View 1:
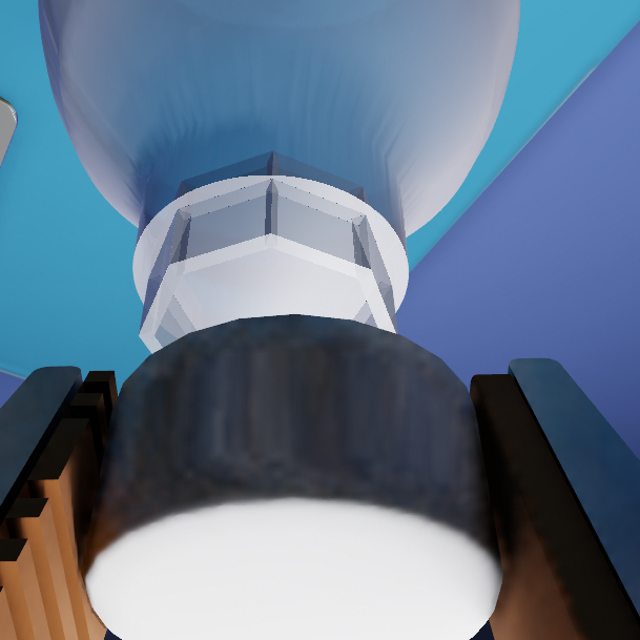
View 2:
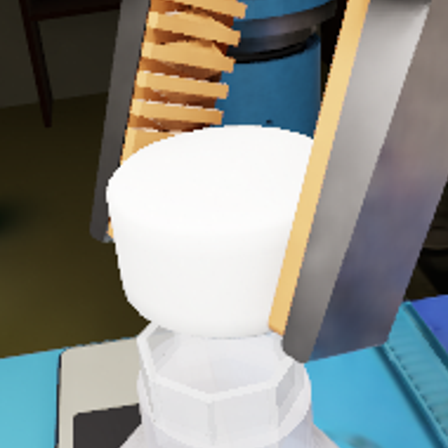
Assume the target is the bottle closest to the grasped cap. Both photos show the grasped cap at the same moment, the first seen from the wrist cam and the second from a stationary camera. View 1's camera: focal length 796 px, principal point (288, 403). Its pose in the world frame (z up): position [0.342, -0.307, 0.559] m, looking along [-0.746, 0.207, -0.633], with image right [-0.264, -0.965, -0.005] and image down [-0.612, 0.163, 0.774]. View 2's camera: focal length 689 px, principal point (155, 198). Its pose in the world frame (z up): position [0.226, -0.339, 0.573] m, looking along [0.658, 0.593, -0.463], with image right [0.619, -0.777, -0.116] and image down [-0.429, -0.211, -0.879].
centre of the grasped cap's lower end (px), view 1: (294, 433)
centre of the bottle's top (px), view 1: (269, 339)
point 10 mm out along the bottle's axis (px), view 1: (267, 422)
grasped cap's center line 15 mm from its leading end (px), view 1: (292, 600)
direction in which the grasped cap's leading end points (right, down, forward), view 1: [0.01, -0.78, 0.63]
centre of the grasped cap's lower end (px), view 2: (231, 273)
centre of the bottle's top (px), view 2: (218, 341)
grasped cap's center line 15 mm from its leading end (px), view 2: (222, 176)
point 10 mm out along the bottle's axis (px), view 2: (213, 285)
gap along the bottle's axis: 12.4 mm
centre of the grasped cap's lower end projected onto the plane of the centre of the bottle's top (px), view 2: (237, 343)
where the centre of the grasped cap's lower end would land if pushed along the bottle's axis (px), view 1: (294, 327)
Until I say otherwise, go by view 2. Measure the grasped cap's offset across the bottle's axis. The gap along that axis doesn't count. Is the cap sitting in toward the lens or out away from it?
in
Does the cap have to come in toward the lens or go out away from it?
out
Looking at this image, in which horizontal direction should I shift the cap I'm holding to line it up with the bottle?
To the left.
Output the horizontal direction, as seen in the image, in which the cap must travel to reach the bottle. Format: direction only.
left
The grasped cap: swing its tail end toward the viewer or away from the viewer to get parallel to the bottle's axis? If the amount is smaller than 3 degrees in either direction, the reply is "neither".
neither
